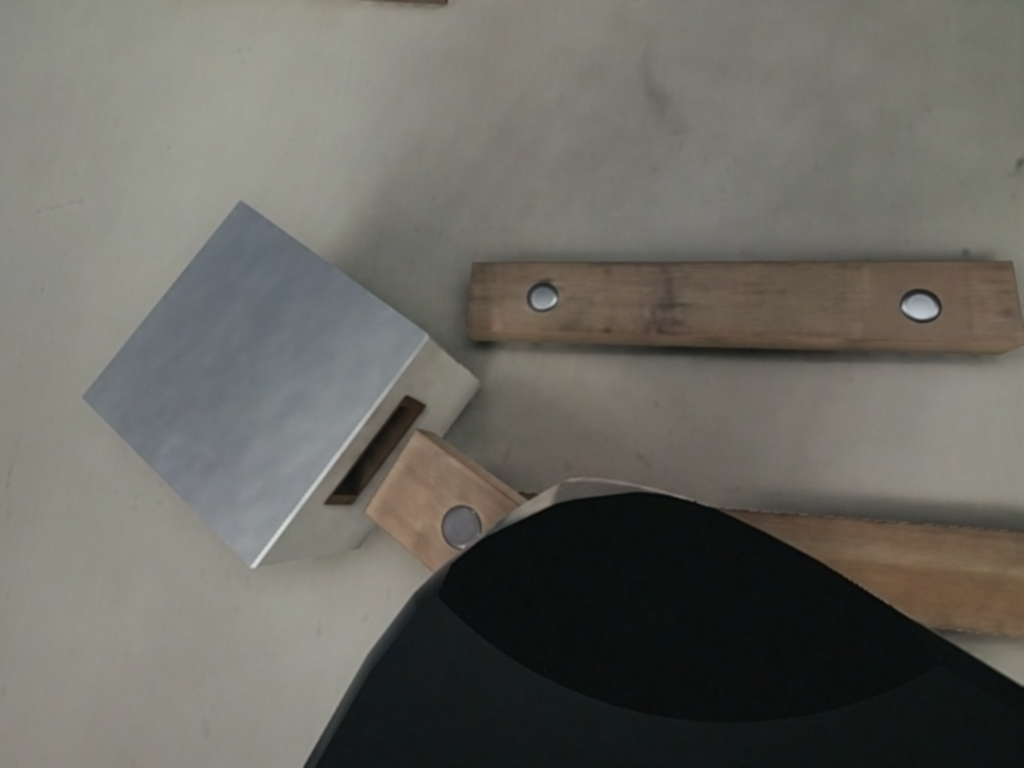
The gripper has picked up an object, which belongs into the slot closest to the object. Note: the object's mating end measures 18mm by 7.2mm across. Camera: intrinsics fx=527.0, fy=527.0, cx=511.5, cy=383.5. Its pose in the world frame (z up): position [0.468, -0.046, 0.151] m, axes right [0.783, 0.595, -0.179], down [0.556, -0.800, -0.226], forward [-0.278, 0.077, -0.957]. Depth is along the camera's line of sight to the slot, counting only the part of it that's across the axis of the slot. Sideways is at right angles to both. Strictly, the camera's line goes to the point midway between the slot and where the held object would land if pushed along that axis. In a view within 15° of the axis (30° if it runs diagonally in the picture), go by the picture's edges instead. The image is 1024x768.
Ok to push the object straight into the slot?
Not yet. Tilt the object's rear end 5° farther from the camera, pivoting on its leading end. Turn it 5° clockwise, as seen from its rear end. Then slide it straight in.

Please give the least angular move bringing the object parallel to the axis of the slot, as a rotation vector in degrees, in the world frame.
[0, 5, -3]

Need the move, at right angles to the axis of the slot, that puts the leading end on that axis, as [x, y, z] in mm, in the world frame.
[0.0, 0.2, 0.0]
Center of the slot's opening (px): (377, 452)
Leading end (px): (398, 470)
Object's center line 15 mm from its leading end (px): (460, 518)
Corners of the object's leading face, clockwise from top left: (415, 427), (433, 431), (383, 510), (361, 512)
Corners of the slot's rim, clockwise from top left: (400, 405), (418, 413), (356, 495), (333, 494)
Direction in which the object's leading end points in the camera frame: [-0.79, -0.50, 0.35]
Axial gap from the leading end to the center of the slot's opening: 5 mm
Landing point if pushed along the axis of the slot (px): (377, 452)
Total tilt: 5°
